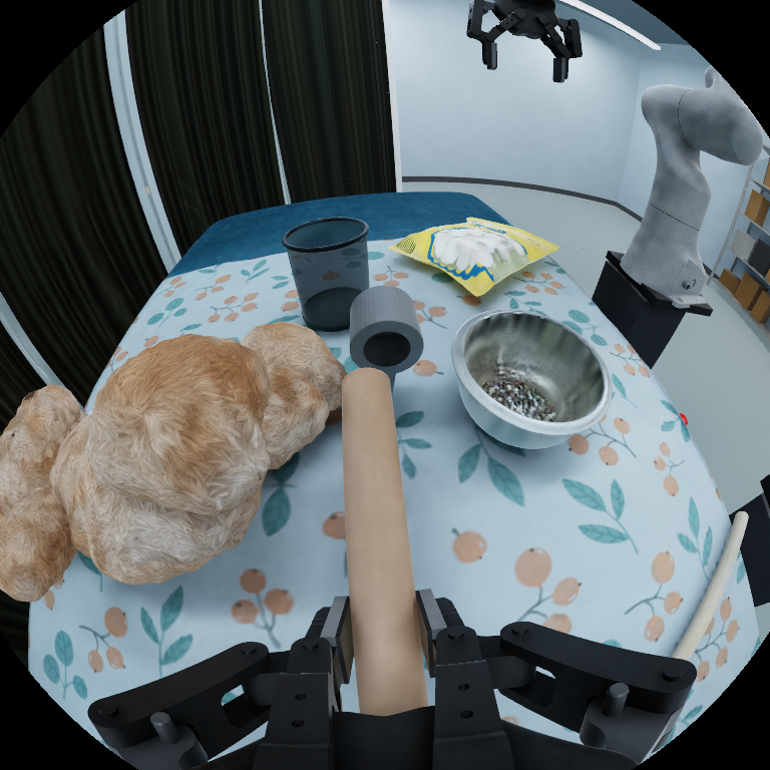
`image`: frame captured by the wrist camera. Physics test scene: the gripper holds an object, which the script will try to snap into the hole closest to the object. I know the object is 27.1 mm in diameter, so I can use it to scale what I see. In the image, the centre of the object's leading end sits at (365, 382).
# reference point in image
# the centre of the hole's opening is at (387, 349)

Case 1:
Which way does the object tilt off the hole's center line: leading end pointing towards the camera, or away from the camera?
towards
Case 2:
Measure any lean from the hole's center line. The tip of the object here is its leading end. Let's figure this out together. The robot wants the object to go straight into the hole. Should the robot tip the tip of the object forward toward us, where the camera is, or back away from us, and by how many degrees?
Back away from us, 3 degrees.
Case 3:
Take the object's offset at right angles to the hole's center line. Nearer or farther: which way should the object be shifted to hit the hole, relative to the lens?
Farther
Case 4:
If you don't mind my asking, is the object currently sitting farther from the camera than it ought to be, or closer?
closer
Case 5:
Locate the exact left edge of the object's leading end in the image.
(341, 384)
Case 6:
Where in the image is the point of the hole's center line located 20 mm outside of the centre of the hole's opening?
(389, 372)
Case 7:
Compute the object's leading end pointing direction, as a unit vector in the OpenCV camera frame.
[-0.09, -0.79, 0.61]
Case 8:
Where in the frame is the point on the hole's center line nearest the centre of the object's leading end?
(391, 388)
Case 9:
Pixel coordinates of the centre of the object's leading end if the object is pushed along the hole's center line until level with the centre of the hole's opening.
(364, 343)
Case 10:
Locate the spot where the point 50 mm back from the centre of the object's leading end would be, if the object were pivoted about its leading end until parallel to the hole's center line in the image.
(369, 461)
